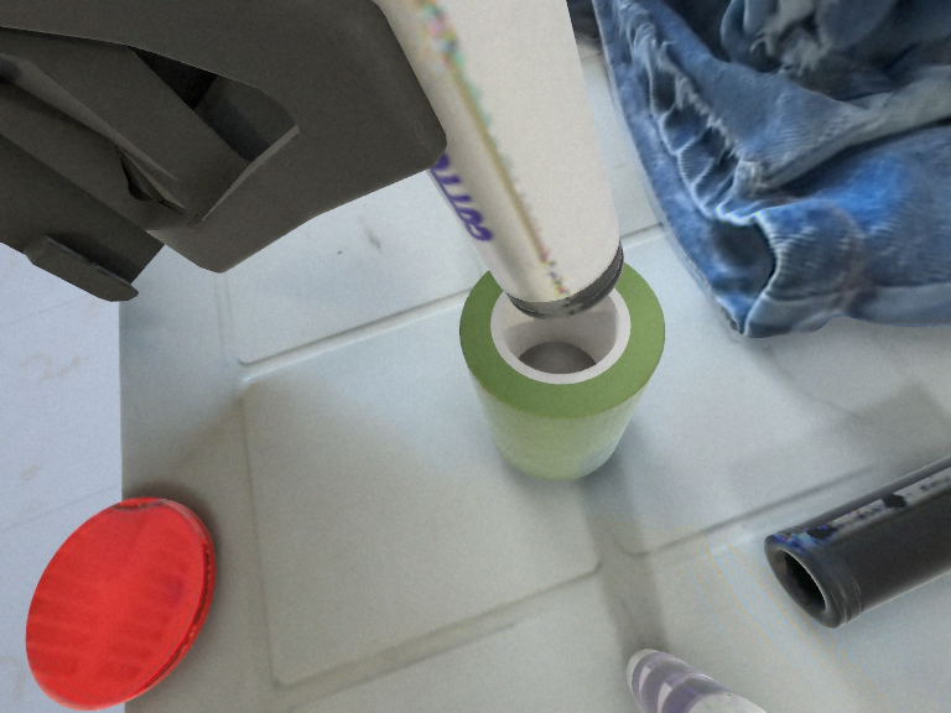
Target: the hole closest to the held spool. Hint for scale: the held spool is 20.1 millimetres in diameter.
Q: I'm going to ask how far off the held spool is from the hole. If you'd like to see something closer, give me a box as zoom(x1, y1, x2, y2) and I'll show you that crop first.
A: zoom(330, 0, 890, 560)
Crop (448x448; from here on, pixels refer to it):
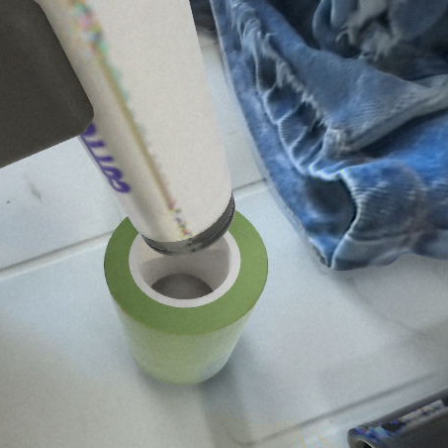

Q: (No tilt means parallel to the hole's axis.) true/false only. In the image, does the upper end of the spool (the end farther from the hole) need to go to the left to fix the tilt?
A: false

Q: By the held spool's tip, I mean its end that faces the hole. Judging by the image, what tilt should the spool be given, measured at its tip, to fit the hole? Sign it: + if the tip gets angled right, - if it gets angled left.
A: -17°

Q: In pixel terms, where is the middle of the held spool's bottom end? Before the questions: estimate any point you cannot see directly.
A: (185, 216)

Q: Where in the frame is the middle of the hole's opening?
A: (183, 257)

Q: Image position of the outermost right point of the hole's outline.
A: (231, 259)

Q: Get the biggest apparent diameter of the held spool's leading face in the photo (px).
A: 99 px

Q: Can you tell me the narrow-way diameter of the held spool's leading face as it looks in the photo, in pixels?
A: 74 px

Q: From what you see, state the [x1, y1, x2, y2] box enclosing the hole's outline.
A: [136, 219, 231, 299]

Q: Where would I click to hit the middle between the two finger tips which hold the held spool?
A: (121, 5)

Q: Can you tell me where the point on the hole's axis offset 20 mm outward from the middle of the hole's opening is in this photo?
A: (186, 203)

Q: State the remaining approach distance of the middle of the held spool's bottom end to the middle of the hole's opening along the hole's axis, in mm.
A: 15.8 mm

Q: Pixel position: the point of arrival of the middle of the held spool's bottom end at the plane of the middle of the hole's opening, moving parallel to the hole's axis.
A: (183, 256)
